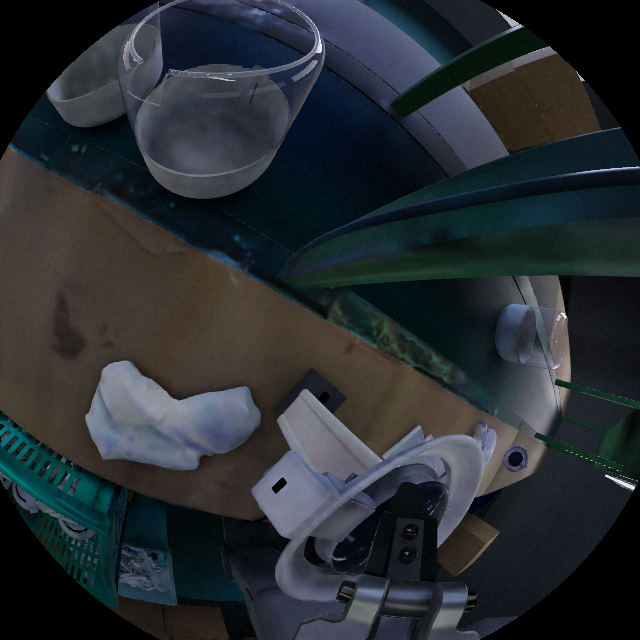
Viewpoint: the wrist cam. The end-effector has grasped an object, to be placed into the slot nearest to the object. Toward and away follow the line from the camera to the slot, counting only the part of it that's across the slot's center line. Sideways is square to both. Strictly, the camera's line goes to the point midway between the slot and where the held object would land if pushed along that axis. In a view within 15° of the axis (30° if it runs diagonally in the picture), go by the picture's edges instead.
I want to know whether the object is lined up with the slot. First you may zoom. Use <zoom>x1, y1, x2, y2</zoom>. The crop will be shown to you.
<zoom>210, 340, 390, 520</zoom>
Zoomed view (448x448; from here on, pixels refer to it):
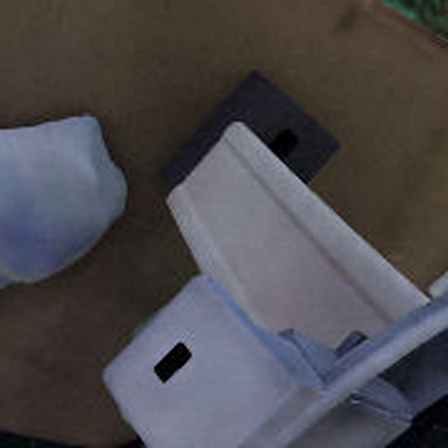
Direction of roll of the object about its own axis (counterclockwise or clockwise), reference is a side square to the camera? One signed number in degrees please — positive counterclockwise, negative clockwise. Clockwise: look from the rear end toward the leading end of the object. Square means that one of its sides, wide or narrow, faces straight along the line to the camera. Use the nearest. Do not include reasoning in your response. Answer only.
17
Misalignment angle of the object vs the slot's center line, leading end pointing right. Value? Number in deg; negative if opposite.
1
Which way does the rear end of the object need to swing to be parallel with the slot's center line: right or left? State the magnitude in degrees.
1° right
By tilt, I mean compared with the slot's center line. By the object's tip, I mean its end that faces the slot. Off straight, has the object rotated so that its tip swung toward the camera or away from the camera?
Away from the camera
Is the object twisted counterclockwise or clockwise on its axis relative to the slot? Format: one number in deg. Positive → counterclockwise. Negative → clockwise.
2
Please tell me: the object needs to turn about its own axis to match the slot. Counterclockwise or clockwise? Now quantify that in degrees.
2° clockwise
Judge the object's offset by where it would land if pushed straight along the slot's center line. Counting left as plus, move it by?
-16 mm
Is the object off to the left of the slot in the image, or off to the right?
It's off to the left.
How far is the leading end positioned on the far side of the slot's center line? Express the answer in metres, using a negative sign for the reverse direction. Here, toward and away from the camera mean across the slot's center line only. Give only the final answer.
-0.022
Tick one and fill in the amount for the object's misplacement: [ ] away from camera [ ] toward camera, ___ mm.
Toward camera, 22 mm
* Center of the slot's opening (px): (256, 174)
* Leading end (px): (206, 166)
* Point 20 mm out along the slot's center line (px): (273, 192)
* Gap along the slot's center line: 0.001 m
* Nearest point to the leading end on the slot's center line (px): (257, 175)
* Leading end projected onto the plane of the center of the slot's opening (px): (206, 164)
